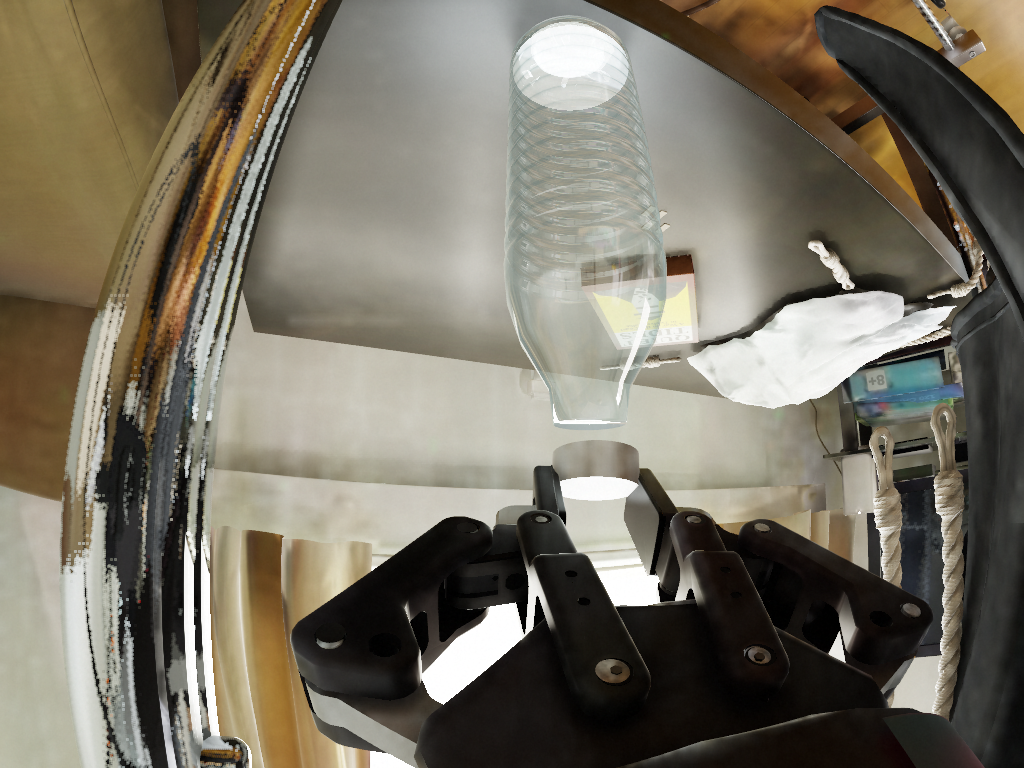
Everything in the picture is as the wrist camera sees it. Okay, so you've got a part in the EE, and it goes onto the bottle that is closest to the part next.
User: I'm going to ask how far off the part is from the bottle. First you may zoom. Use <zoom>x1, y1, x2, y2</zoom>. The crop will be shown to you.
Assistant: <zoom>510, 370, 670, 530</zoom>
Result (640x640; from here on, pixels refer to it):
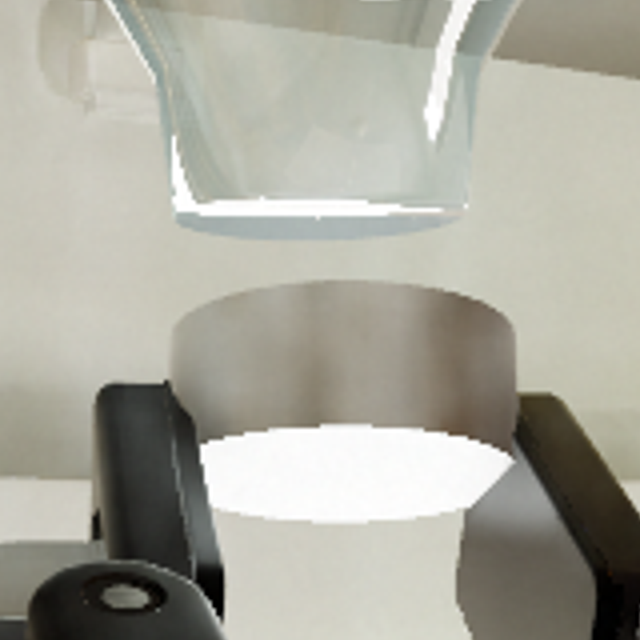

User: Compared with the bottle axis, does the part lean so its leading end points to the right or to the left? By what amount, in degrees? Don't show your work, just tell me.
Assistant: right, 1°

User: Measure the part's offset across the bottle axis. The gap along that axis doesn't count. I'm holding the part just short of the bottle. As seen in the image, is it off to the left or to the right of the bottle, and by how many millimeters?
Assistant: To the right, 2 mm

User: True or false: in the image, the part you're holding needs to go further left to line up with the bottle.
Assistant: True

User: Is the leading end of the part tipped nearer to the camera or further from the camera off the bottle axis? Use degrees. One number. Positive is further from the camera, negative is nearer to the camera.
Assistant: 13

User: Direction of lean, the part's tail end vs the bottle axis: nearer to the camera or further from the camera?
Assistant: nearer

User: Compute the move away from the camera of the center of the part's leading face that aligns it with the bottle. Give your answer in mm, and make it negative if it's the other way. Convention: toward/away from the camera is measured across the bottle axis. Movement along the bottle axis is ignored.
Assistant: -4

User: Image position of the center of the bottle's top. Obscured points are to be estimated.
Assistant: (321, 216)

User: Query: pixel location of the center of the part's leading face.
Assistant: (342, 342)

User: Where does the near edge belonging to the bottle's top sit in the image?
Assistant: (319, 187)

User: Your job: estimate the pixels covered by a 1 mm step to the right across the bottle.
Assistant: 11.9

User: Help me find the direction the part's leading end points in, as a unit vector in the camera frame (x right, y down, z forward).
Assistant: [0.06, -0.89, 0.46]

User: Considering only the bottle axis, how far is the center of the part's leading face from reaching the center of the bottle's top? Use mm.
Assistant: 10 mm

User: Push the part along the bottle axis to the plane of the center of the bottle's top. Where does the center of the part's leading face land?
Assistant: (340, 224)

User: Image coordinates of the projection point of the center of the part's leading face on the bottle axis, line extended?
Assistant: (323, 337)

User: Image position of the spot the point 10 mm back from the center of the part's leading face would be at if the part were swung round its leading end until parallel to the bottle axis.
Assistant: (344, 459)
